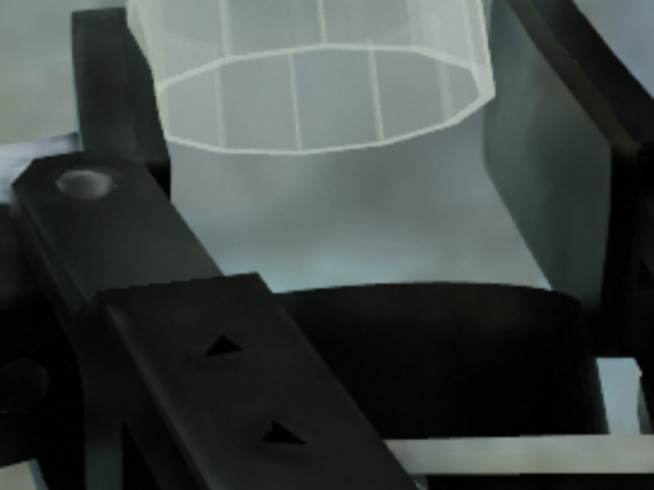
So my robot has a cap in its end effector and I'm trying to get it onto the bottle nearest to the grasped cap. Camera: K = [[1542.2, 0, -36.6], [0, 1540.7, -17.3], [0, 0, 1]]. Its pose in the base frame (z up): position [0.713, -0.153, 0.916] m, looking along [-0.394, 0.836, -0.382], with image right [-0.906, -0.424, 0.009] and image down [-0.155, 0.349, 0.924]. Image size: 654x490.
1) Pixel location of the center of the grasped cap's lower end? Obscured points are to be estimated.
x=360, y=324
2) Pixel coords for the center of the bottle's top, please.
x=310, y=105
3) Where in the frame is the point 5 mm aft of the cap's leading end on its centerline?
x=366, y=377
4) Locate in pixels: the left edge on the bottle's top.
x=134, y=119
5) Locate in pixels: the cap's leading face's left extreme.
x=145, y=337
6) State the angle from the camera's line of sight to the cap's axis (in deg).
81°
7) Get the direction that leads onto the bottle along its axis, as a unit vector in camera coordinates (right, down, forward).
[-0.01, -0.92, 0.38]
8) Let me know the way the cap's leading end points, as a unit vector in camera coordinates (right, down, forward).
[-0.02, -0.93, 0.38]
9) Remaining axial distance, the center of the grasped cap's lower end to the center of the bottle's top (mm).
21.4 mm
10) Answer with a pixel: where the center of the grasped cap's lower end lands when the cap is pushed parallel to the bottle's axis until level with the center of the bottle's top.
x=337, y=111
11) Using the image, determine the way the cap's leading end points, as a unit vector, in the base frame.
[0.01, 0.00, -1.00]
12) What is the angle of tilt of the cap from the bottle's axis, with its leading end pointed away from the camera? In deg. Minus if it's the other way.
0
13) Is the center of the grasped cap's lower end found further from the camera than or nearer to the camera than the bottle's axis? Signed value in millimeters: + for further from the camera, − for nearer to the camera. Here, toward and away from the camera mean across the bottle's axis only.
2.7
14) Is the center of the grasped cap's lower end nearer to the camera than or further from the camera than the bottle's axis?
further
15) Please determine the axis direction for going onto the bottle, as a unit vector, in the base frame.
[0.00, 0.00, -1.00]
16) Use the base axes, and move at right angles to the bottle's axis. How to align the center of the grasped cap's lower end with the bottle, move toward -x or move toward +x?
+x
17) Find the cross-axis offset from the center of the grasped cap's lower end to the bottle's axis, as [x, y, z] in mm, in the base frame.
[3.7, -0.5, 0.0]
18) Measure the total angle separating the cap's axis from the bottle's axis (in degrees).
1°
